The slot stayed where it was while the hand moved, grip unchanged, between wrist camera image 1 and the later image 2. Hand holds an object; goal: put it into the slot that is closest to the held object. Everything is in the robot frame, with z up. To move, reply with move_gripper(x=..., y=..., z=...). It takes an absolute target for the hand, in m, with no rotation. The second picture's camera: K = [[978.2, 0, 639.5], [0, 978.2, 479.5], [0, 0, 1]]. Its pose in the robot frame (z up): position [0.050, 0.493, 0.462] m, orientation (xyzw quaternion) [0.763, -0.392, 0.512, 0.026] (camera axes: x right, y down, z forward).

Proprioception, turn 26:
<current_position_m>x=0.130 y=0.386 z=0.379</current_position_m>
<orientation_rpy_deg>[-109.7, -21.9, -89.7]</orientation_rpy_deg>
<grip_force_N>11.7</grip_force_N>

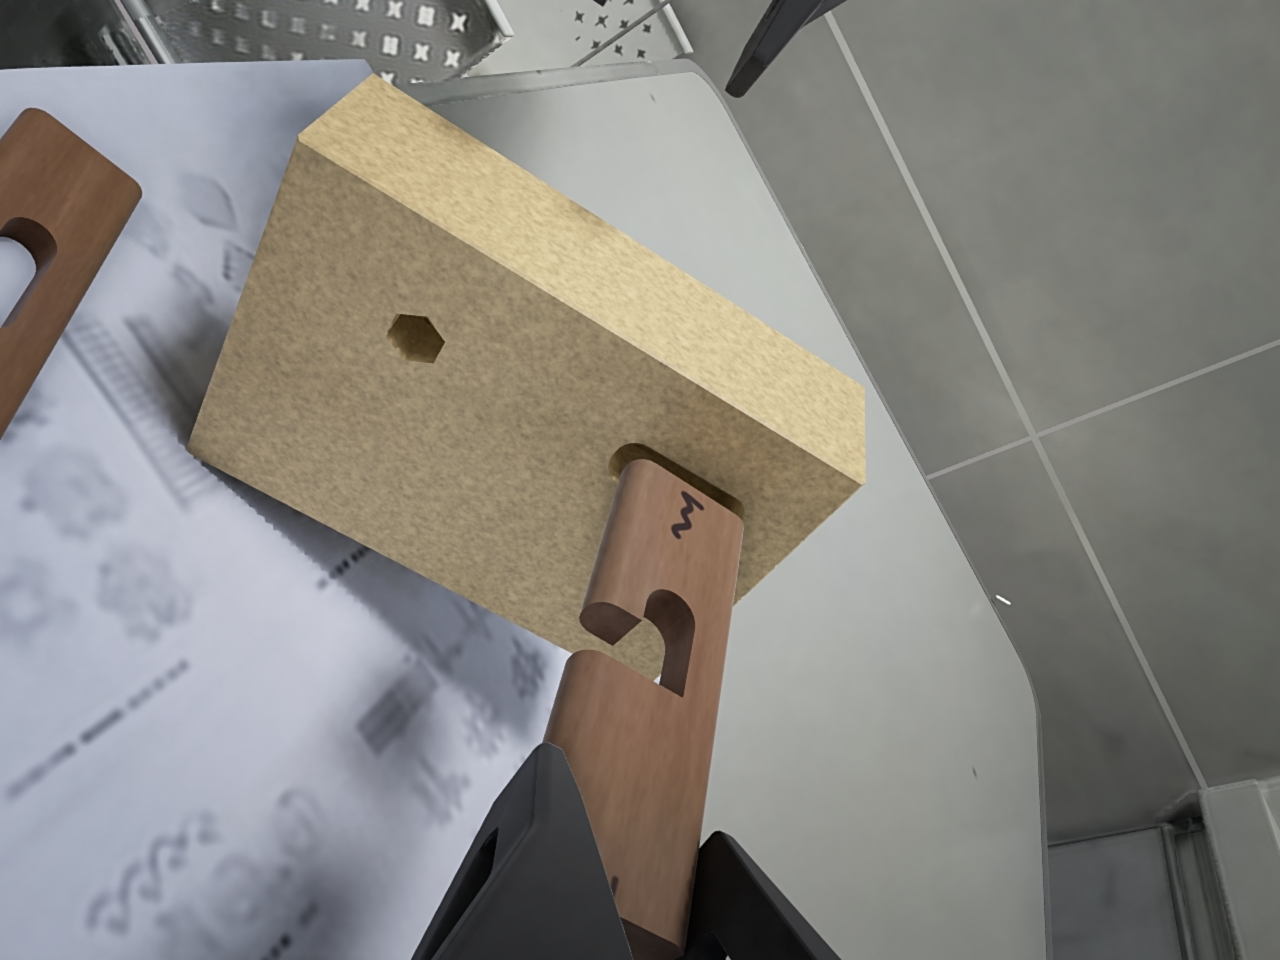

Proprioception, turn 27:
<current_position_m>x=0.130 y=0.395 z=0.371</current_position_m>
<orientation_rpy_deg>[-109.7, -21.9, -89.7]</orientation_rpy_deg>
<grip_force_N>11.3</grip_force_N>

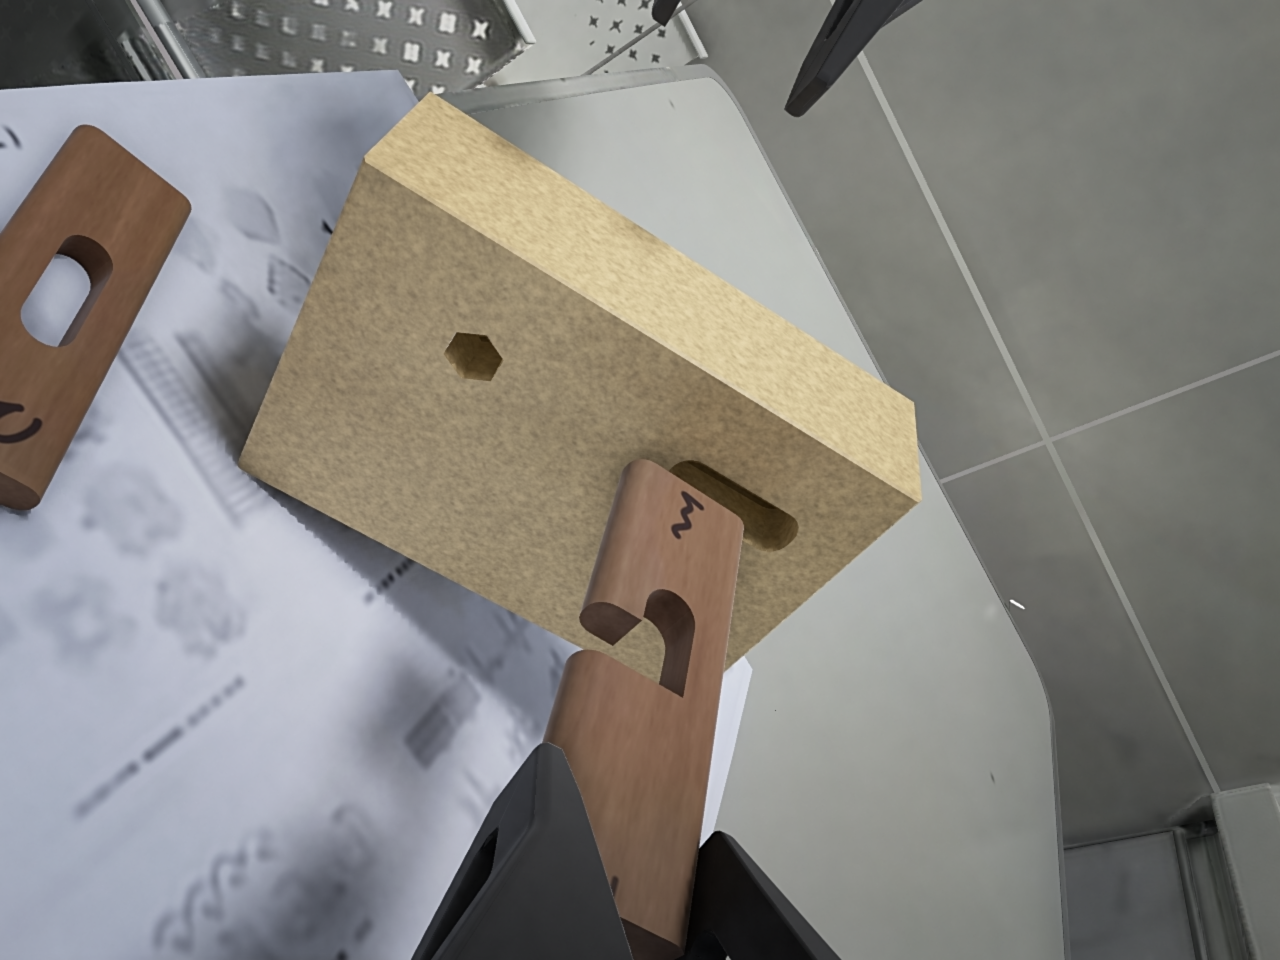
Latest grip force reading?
11.3 N

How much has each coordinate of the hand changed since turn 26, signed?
x=0.000 y=0.009 z=-0.008
